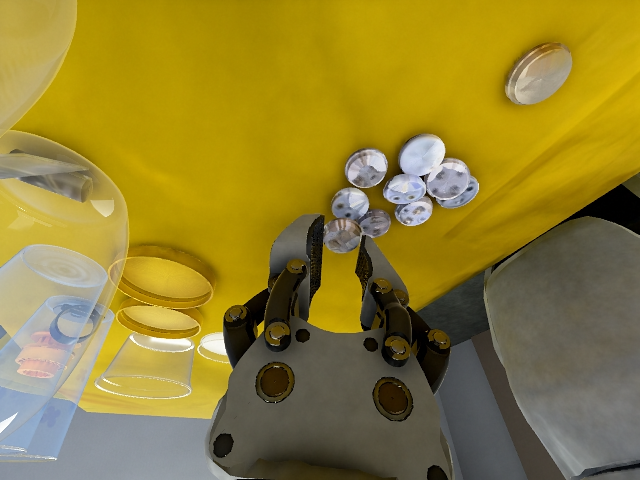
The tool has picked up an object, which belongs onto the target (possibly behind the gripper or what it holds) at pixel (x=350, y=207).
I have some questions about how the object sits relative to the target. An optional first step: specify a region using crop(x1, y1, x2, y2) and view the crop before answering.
crop(310, 150, 420, 260)
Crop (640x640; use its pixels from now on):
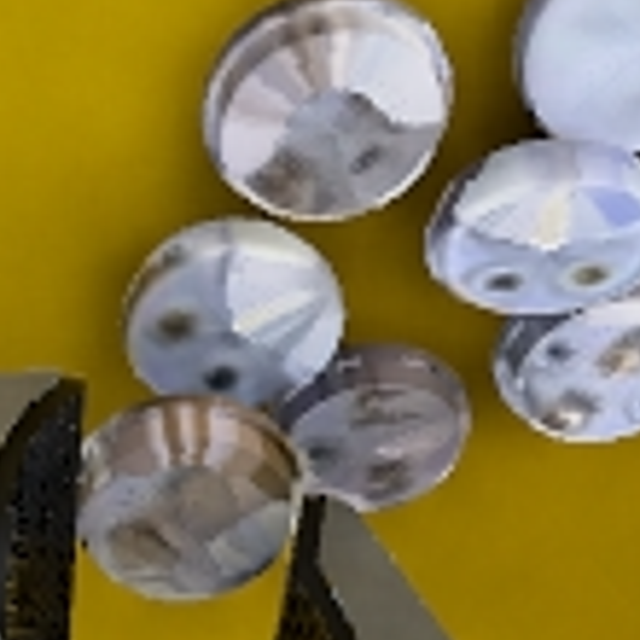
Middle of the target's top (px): x=233, y=332
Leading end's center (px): x=183, y=485
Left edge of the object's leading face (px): x=68, y=501
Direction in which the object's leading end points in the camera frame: [-0.01, -0.63, 0.78]
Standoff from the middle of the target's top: 18.0 mm
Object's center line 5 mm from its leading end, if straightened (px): x=186, y=518
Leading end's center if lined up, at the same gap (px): x=248, y=442
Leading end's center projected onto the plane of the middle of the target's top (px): x=172, y=376

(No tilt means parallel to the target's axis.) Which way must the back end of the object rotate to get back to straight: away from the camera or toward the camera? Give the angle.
Away from the camera, 9°

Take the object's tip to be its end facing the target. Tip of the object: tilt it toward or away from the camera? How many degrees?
Toward, 9°

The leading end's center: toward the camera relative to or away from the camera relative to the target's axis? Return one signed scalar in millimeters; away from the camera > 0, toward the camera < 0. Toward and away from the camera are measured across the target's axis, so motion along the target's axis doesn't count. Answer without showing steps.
5.6

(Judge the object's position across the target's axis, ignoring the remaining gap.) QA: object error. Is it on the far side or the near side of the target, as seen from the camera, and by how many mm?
Far side, 5.6 mm
